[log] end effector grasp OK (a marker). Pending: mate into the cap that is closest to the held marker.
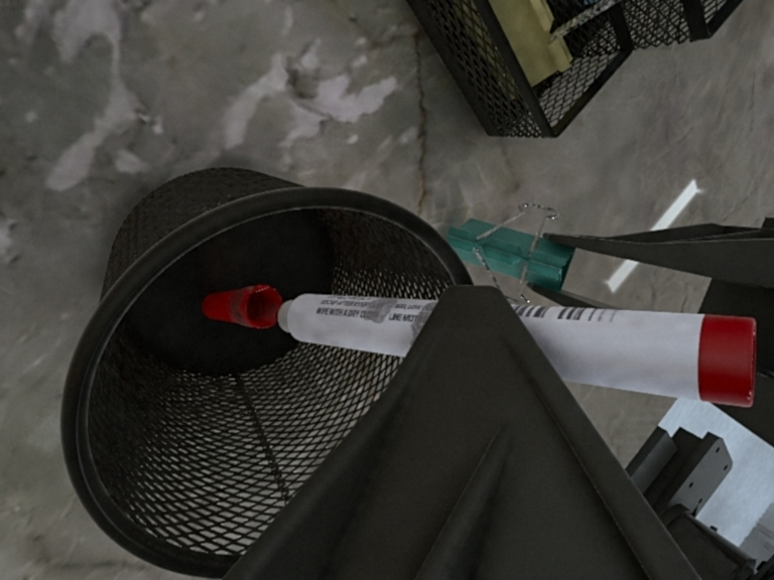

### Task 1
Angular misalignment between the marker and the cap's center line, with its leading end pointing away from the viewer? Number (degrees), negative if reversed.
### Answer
-1.8

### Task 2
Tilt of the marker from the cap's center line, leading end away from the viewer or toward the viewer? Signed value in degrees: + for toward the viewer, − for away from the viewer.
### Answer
1.8

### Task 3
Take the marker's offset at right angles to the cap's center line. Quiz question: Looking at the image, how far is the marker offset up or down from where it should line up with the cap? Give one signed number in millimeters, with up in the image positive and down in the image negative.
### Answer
-2 mm

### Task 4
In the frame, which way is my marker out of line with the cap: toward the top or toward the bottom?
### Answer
bottom

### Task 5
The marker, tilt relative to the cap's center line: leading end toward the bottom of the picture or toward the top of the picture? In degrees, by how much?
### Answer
2.3 deg up

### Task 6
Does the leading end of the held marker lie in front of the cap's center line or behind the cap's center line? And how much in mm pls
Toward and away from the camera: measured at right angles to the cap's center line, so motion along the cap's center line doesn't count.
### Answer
0 mm
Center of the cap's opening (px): x=264, y=306
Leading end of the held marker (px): x=275, y=314
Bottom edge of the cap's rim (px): x=263, y=326
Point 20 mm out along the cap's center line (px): x=302, y=307
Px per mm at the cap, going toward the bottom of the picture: 3.1
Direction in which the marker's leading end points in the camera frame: [-0.76, -0.02, 0.65]
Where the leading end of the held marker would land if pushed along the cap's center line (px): x=263, y=314
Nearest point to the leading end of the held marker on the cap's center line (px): x=276, y=306
